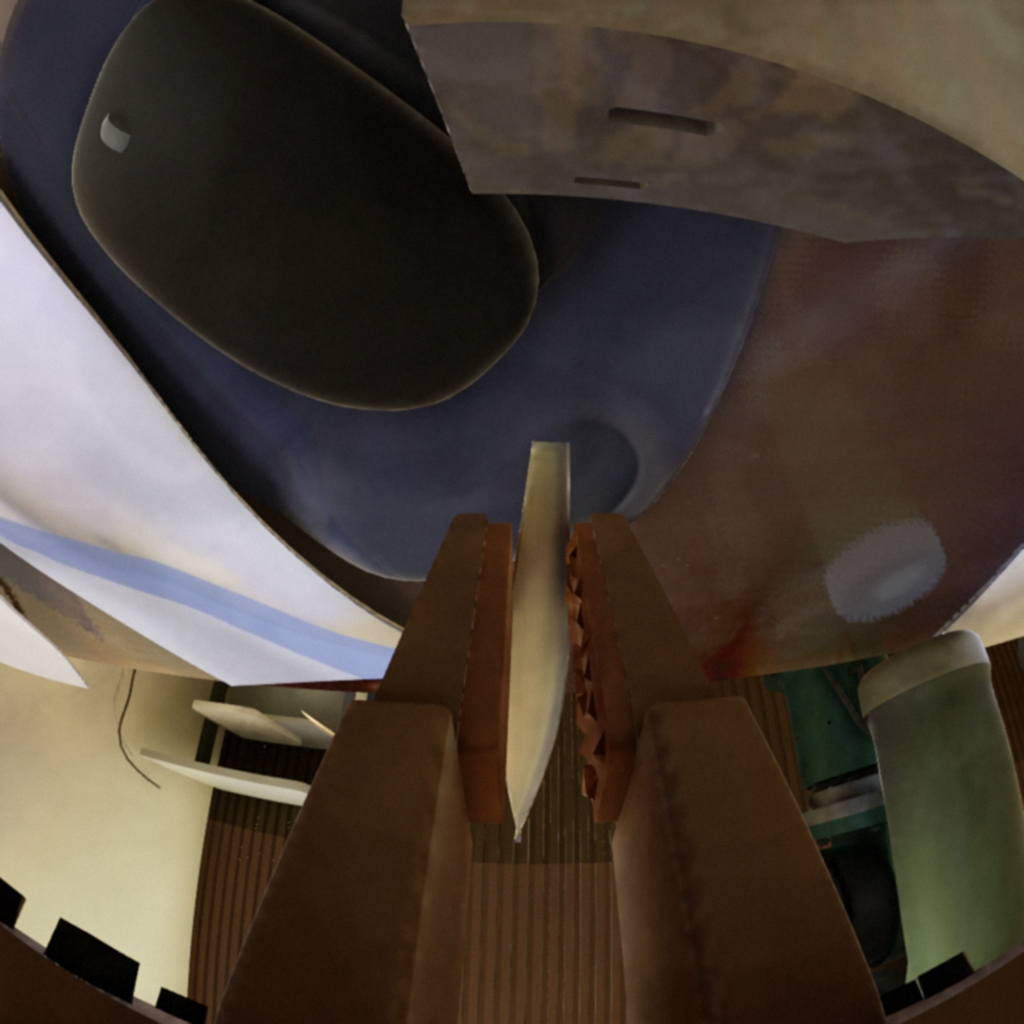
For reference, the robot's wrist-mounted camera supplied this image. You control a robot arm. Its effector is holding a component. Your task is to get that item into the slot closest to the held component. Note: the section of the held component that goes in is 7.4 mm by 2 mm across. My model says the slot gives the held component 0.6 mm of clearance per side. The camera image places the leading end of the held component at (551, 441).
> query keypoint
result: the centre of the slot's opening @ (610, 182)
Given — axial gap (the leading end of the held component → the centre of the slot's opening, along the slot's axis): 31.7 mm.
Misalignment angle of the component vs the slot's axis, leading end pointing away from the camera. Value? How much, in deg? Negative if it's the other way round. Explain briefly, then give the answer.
If it were straight, the component would be seen about 105° from end-on
It's seen about 96° from end-on
Its back end leans 105 - 96 = 9° nearer to the camera, so its leading end points further from the camera
Answer: 9
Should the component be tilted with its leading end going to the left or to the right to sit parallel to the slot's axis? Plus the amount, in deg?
Left, 1°
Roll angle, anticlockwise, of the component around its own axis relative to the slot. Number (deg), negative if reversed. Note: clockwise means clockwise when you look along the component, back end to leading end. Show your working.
Across its leading end, its midline runs from (531, 440) to (570, 443)
Matched to the slot, that would run from (531, 440) to (570, 442)
So it's rolled about 2° anticlockwise
Answer: 2
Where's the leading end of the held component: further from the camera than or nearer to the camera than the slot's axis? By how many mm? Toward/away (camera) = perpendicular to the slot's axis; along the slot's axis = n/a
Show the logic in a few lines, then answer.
Leading end at (551, 441), slot at (610, 182)
Gap along the axis ≈ 31.7 mm
Pushed straight in, it lands at (559, 181)
Its miss has a component of 1.0 px further from the camera
Scale that way ≈ 1.97 px/mm
Offset = 1.0 / 1.97 = 0.5 mm
Answer: Further, 0.5 mm
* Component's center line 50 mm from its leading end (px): (525, 762)
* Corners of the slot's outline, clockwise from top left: (573, 176), (650, 184), (643, 189), (570, 182)
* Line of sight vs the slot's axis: 76°
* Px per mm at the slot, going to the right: 8.8
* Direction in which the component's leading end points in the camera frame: [0.05, -0.97, -0.24]
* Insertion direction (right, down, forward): [0.02, -0.92, -0.39]
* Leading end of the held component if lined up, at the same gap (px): (597, 445)
